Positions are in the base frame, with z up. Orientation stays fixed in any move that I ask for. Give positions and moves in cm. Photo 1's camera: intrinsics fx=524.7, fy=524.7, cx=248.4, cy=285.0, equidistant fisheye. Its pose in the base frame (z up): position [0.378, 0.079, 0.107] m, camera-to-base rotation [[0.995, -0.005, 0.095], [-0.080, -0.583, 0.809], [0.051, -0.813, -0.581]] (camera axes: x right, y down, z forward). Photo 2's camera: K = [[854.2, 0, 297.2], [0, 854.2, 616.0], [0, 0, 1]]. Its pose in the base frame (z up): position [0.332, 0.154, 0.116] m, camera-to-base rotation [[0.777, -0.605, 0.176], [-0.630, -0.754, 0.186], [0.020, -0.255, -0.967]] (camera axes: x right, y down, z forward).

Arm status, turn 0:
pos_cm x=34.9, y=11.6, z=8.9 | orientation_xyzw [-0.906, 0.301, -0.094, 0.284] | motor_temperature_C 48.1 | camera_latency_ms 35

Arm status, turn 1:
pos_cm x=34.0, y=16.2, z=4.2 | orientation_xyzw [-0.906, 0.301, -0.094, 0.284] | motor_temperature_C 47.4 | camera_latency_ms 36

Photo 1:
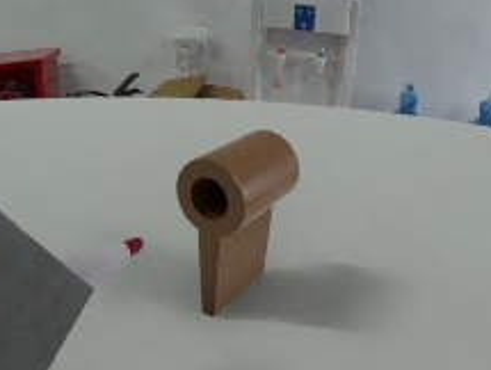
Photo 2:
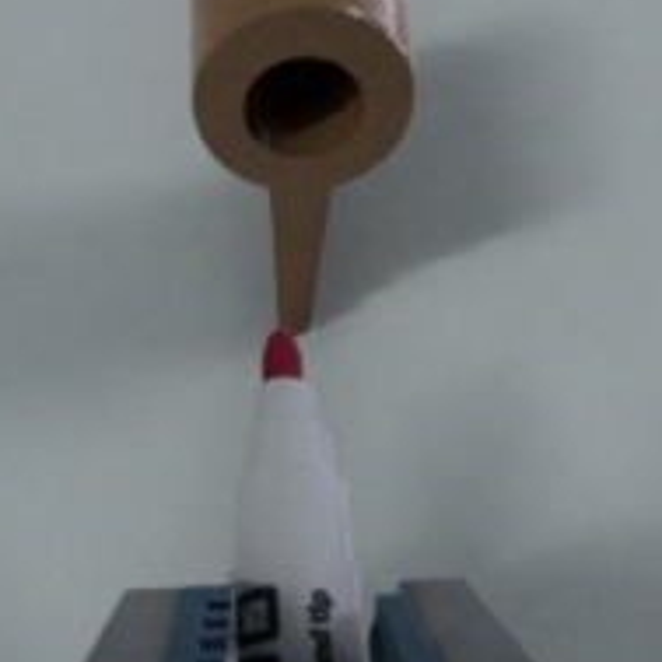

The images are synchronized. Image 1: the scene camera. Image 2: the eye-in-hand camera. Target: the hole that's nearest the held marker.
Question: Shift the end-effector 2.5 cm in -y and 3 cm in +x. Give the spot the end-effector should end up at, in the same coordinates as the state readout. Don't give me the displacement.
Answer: x=37.0, y=13.7, z=4.2
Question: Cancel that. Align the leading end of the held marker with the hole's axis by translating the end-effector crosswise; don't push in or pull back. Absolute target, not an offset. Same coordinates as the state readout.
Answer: x=34.3, y=16.0, z=4.5
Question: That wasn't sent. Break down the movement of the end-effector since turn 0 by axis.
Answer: x=-0.9, y=4.6, z=-4.7
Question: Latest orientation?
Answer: [-0.906, 0.301, -0.094, 0.284]
